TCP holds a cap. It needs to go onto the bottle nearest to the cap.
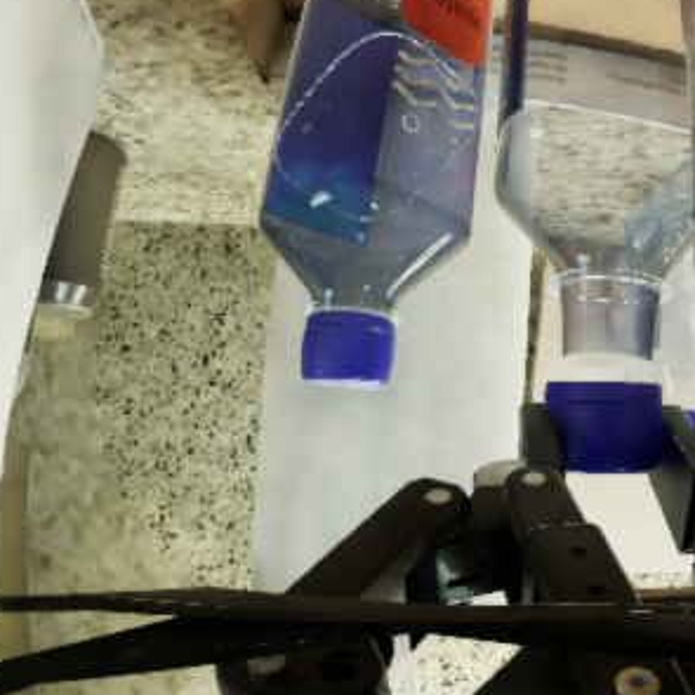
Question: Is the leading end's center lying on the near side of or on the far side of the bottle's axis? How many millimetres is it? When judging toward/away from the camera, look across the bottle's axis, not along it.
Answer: Hard to tell from this view: probably between 12.0 mm to the near side and 3.0 mm to the far side. I'd look again from closer, or from another side.
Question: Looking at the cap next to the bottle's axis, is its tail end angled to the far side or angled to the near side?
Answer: Far side
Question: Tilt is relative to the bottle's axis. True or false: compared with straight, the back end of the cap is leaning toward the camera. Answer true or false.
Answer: false
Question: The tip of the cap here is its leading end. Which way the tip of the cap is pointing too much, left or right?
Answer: It points too much to the left.
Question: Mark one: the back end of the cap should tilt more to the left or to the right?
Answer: left
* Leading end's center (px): (603, 381)
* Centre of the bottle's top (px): (606, 361)
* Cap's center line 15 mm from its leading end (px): (602, 441)
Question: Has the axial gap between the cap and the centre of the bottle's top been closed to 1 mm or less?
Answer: No
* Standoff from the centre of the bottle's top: 5.6 mm
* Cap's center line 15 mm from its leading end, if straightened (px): (600, 442)
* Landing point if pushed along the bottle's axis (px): (604, 360)
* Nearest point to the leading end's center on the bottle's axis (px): (605, 383)
